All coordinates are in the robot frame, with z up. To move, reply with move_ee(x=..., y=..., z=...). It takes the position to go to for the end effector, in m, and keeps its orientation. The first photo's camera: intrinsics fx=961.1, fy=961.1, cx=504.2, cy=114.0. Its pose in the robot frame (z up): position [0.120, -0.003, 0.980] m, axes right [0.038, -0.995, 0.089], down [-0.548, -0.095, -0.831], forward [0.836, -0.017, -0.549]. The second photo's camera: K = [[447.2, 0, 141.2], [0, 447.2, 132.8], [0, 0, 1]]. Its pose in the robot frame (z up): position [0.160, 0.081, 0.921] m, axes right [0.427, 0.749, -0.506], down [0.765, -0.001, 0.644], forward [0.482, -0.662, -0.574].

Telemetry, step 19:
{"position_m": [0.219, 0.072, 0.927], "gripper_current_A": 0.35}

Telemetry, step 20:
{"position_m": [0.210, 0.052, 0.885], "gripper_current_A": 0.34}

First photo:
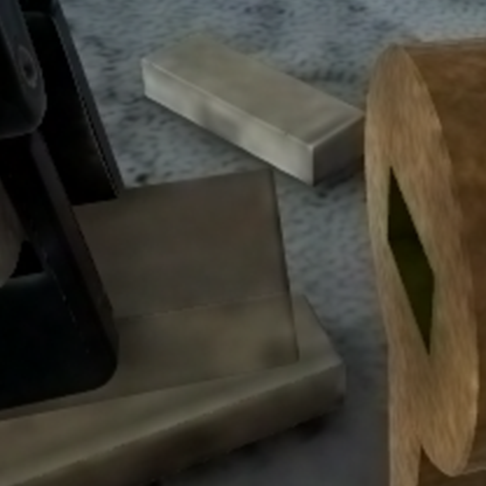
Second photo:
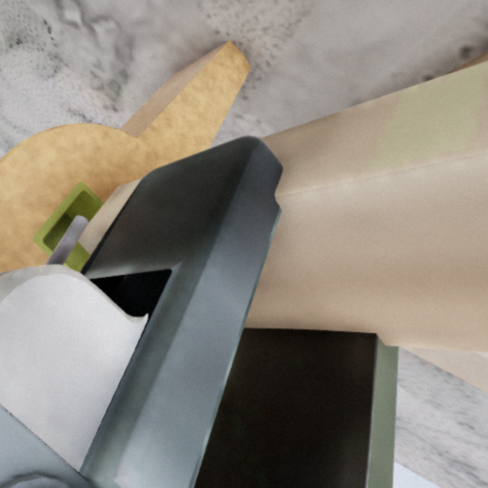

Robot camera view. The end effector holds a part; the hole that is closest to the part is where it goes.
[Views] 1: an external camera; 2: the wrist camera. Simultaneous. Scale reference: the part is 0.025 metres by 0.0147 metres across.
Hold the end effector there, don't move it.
move_ee(x=0.210, y=0.052, z=0.885)

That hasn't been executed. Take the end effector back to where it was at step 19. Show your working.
Now at [0.210, 0.052, 0.885]
Move by [0.009, 0.020, 0.042]
x: 0.210 + 0.009 = 0.219
y: 0.052 + 0.020 = 0.072
z: 0.885 + 0.042 = 0.927
Final answer: move_ee(x=0.219, y=0.072, z=0.927)

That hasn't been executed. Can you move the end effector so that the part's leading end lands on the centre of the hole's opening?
move_ee(x=0.216, y=0.036, z=0.882)
